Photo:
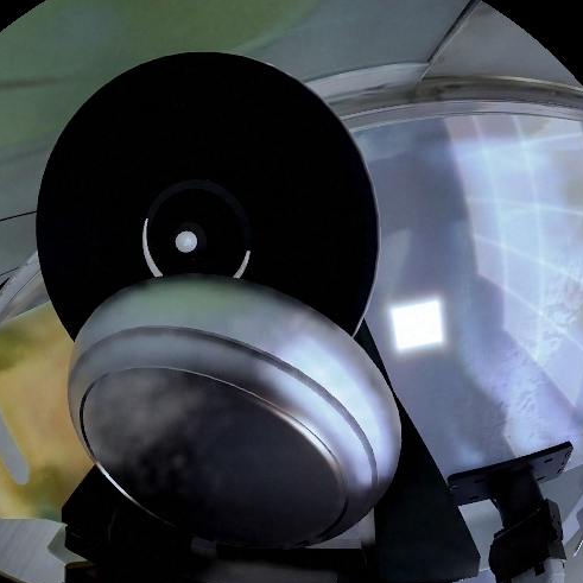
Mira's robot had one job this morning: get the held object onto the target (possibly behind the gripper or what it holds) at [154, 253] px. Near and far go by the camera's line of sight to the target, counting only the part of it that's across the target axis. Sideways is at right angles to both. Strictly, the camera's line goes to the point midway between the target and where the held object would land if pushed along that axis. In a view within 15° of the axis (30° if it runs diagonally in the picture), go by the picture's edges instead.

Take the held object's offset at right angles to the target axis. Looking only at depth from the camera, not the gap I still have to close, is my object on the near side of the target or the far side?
It's on the far side.
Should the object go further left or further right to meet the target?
left
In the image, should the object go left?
Yes
